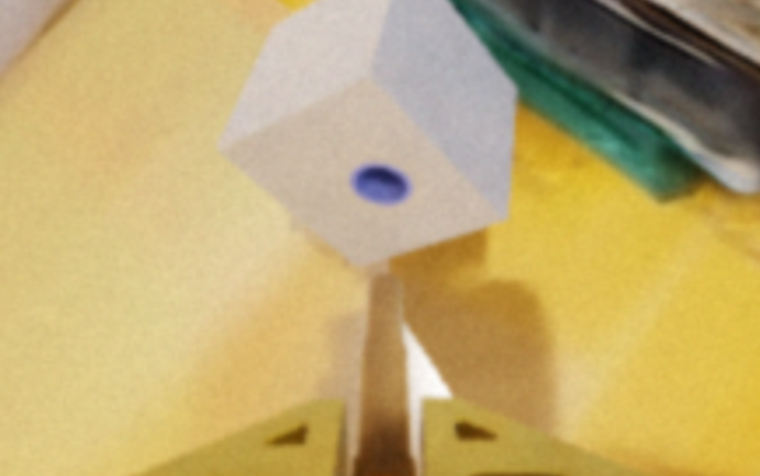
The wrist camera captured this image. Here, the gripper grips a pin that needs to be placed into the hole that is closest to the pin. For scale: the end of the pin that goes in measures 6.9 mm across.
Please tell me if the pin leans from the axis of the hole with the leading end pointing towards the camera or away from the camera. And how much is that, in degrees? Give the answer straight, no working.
Away, 12 deg
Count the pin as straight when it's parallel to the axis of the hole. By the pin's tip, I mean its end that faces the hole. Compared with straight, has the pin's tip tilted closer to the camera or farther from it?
Farther from the camera.
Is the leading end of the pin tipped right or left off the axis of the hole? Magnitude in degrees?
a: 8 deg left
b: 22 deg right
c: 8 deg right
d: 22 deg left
a
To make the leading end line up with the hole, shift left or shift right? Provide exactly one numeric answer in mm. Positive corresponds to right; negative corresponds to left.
-4.3
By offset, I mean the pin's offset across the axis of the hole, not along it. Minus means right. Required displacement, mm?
4.3 mm
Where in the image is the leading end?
[384, 282]
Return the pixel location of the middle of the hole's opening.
[381, 184]
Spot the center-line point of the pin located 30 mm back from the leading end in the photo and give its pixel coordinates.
[384, 450]
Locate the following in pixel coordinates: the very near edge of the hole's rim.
[384, 168]
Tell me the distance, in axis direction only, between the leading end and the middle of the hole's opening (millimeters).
20.8 mm
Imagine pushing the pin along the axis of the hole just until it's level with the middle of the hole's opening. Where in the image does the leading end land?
[403, 188]
